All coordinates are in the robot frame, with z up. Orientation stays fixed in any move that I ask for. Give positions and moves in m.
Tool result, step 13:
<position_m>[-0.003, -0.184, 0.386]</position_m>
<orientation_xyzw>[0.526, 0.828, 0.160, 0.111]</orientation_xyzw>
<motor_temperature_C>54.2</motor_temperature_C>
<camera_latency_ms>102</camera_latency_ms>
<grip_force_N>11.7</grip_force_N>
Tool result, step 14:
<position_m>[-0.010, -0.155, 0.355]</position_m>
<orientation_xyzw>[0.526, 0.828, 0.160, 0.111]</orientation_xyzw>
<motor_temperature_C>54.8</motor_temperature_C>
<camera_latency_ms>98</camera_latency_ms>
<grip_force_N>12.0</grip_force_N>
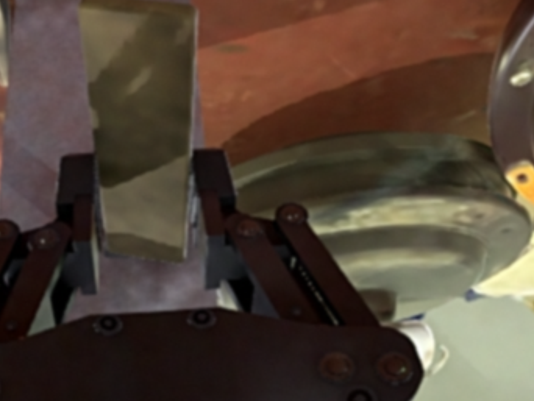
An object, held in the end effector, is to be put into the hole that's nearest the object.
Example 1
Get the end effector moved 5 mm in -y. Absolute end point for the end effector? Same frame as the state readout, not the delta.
[-0.010, -0.160, 0.355]

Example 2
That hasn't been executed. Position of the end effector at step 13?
[-0.003, -0.184, 0.386]
